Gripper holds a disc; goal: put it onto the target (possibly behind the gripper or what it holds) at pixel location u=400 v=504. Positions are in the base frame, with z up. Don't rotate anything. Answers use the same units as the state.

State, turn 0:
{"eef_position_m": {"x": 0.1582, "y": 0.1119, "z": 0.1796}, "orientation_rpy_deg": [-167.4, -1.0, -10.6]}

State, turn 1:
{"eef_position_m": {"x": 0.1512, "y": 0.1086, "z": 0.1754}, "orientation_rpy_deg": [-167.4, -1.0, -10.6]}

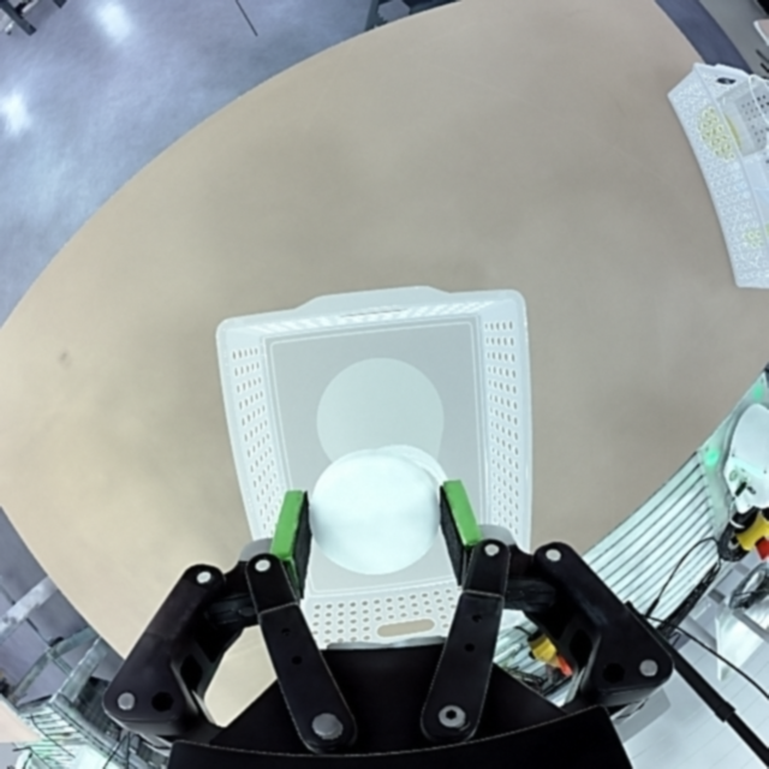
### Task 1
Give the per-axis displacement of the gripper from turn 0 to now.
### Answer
{"x": -0.0070, "y": -0.0033, "z": -0.0042}
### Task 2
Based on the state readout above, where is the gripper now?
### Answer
{"x": 0.1512, "y": 0.1086, "z": 0.1754}
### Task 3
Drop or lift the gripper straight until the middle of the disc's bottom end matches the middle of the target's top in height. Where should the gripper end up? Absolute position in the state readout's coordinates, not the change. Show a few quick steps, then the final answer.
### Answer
Now at {"x": 0.1512, "y": 0.1086, "z": 0.1754}
Move by {"x": 0.0000, "y": 0.0000, "z": -0.0011}
x: 0.1512 + 0.0000 = 0.1512
y: 0.1086 + 0.0000 = 0.1086
z: 0.1754 - 0.0011 = 0.1743
=> {"x": 0.1512, "y": 0.1086, "z": 0.1743}
